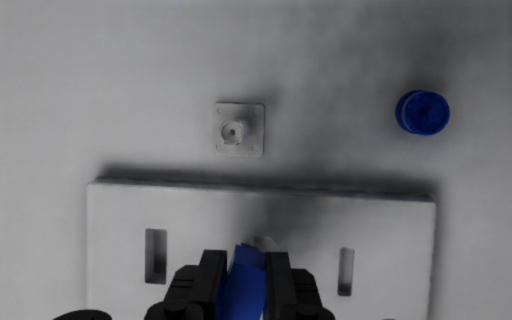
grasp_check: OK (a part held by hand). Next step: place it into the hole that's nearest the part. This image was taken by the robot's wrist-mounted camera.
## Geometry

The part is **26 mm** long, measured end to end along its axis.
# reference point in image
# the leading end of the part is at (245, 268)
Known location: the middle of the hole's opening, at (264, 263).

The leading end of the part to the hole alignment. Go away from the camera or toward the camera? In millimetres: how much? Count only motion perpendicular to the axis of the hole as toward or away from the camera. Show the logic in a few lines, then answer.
Leading end at (245, 268), hole at (264, 263)
Gap along the axis ≈ 2.2 mm
Pushed straight in, it lands at (246, 266)
Its miss has a component of 8.5 px away from the camera
Scale that way ≈ 2.85 px/mm
Offset = 8.5 / 2.85 = 3.0 mm
Answer: Toward, 3.0 mm
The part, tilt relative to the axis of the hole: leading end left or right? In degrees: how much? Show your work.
Leading end at (245, 268)
20 mm back along its center line: (243, 292)
If it were straight, that would be at (237, 291)
The difference has a component of 6.8 px right
At about 3.4 px/mm, that's 6.8 / 3.4 = 2.0 mm
Its tail end leans asin(2.0 / 20) = 6° that way, so its leading end points left
Answer: Left, 6 degrees
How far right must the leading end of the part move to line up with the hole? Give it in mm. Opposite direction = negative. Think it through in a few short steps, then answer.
Leading end at (245, 268), hole at (264, 263)
Gap along the axis ≈ 2.2 mm
Pushed straight in, it lands at (246, 266)
Its miss has a component of 16.2 px left
Scale that way ≈ 2.98 px/mm
Offset = 16.2 / 2.98 = 5.4 mm
Answer: 5.4
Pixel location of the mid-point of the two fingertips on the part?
(244, 291)
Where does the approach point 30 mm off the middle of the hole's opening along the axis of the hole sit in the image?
(254, 299)
